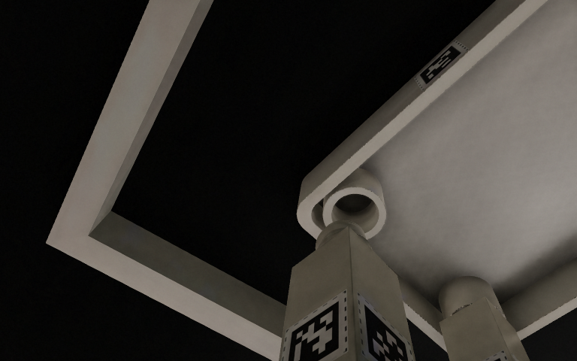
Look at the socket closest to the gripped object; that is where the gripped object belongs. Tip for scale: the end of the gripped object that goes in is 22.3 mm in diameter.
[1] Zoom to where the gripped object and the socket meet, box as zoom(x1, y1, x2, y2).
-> zoom(190, 91, 460, 361)
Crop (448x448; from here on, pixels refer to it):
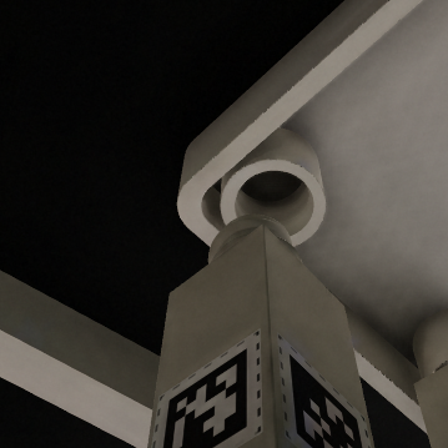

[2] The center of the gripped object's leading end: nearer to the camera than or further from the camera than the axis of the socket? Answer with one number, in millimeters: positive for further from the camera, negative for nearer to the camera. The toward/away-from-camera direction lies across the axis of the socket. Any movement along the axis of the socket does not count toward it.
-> -6.4

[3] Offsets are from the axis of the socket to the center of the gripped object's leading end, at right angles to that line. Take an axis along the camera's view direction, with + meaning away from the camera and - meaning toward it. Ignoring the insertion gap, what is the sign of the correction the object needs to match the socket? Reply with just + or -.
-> +

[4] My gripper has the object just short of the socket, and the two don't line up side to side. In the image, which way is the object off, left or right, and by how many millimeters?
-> Left, 6.1 mm

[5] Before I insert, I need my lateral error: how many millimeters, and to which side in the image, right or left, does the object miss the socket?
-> 6.1 mm, left

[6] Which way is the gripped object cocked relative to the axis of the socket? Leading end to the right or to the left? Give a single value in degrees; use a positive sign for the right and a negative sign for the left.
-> -1

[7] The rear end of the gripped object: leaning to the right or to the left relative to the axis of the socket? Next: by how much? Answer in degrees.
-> right, 1°

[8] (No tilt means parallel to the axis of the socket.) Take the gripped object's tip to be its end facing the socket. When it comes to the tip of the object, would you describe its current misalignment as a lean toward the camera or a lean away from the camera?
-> Away

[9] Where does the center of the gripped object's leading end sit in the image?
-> [254, 245]

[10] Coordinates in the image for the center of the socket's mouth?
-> [273, 205]

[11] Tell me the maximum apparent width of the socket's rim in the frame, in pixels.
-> 78 px

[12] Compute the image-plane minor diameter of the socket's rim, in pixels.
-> 67 px

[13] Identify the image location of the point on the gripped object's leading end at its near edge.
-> [252, 212]

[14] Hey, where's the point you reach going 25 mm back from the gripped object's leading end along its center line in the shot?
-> [256, 297]

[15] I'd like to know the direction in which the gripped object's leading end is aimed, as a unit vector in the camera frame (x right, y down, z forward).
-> [0.09, -0.40, 0.91]

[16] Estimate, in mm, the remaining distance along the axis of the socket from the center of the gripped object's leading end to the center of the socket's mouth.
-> 32.7 mm

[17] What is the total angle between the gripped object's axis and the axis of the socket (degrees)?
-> 2°
